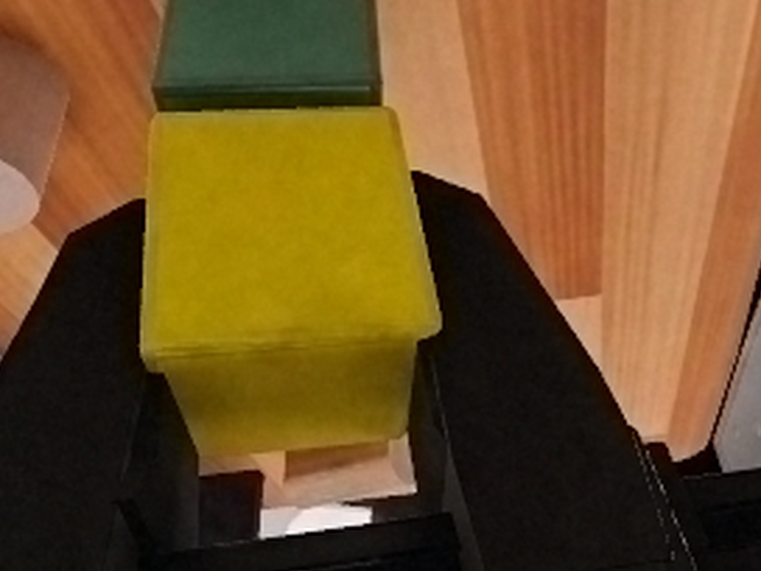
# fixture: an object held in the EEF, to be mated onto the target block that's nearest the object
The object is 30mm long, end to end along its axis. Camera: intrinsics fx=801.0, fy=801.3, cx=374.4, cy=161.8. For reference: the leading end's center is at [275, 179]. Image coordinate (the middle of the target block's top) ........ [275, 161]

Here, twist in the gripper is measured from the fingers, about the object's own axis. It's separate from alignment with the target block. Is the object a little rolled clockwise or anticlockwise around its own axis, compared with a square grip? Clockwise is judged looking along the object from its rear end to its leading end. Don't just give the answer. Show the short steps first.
Across its leading end, its midline runs from [161, 184] to [384, 174]
Square in the fingers, that would run from [163, 191] to [385, 168]
So it's rolled about 5° clockwise
Answer: clockwise

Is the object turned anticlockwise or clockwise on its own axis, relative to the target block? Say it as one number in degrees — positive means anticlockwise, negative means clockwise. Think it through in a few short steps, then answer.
Across its leading end, its midline runs from [161, 184] to [384, 174]
Matched to the target block, that would run from [163, 191] to [385, 168]
So it's rolled about 5° clockwise
Answer: -5

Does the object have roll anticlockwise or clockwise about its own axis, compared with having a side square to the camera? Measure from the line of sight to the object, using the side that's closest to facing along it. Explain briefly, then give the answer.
Across its leading end, its midline runs from [161, 184] to [384, 174]
Square to the camera, that would run from [162, 188] to [385, 170]
So it's rolled about 3° clockwise
Answer: clockwise

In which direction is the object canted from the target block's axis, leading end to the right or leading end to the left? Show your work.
Leading end at [275, 179]
30 mm back along its center line: [293, 400]
If it were straight, that would be at [266, 402]
The difference has a component of 26.3 px to the right
At about 9.53 px/mm, that's 26.3 / 9.53 = 2.8 mm
Its rear end leans asin(2.8 / 30) = 5° that way, so its leading end points to the left
Answer: left
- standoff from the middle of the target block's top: 3.2 mm
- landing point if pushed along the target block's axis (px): [276, 160]
